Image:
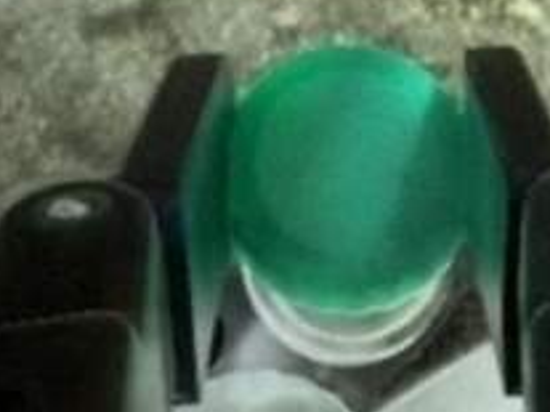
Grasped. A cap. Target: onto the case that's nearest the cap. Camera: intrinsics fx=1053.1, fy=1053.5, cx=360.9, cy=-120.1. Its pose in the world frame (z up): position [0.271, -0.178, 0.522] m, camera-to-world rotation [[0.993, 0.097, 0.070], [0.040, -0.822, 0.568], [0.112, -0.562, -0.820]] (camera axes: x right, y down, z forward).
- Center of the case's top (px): (352, 237)
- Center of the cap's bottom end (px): (346, 181)
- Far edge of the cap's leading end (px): (385, 65)
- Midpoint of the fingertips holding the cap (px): (347, 123)
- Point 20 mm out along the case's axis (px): (371, 185)
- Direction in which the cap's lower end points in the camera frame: [-0.02, 0.51, 0.86]
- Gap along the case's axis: 4.1 mm
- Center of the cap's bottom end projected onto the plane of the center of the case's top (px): (343, 191)
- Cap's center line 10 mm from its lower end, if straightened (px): (355, 153)

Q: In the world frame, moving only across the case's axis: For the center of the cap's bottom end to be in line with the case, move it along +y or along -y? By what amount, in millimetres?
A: 5.7 mm -y

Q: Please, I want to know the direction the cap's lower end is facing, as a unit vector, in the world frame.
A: [0.09, 0.07, -0.99]

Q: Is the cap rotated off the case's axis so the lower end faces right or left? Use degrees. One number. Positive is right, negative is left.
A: 4

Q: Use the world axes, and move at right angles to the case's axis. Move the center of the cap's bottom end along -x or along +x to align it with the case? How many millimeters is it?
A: 1.4 mm +x

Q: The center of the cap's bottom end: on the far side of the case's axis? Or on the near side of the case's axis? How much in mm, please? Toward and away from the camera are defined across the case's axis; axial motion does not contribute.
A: 5.1 mm to the far side

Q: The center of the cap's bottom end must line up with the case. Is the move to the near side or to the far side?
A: Near side

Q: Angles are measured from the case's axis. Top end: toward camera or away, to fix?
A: away

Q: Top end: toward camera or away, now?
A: toward

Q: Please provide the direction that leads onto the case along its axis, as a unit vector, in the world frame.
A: [0.00, 0.00, -1.00]

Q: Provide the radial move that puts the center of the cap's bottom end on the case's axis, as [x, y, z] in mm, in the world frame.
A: [1.4, -5.7, 0.0]
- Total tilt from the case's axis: 7°
